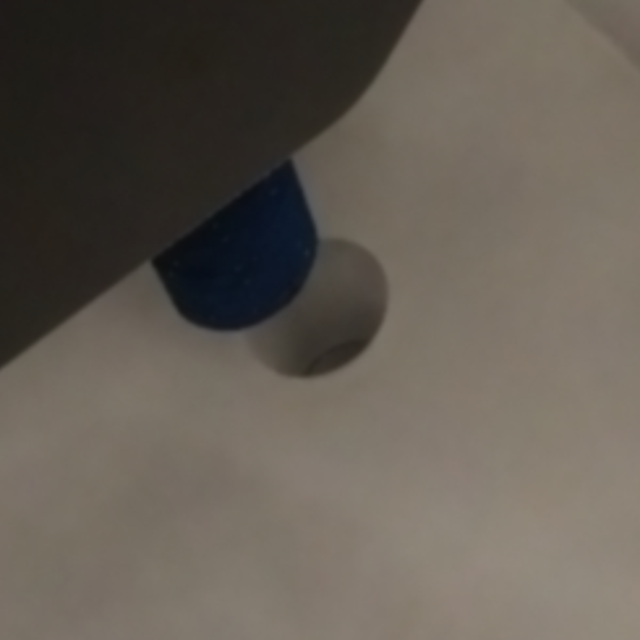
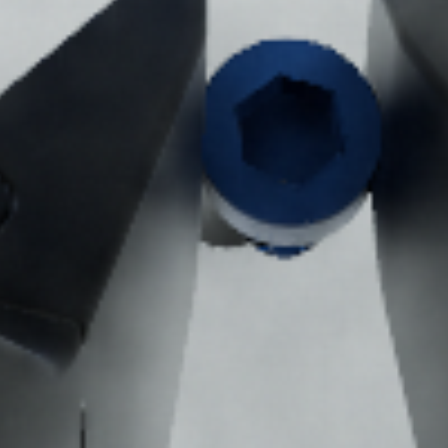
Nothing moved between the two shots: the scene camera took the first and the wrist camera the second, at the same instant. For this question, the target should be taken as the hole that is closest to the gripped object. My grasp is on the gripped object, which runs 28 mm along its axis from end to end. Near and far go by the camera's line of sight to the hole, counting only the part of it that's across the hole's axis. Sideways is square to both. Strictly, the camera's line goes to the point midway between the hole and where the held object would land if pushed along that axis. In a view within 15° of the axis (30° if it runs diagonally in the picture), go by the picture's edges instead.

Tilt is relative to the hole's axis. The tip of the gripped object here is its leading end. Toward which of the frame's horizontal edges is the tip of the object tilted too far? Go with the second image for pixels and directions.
Toward the bottom edge

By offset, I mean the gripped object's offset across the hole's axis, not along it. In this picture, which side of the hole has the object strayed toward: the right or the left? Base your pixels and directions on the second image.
It has strayed toward the right.

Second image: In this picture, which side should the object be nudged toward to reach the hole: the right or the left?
It should be nudged toward the left.

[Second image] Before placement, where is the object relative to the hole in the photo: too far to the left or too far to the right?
It's too far to the right.

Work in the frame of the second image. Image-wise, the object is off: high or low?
Low

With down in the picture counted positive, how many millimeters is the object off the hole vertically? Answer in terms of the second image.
3.2 mm

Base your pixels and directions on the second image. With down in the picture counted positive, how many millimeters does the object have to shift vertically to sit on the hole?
-3.2 mm
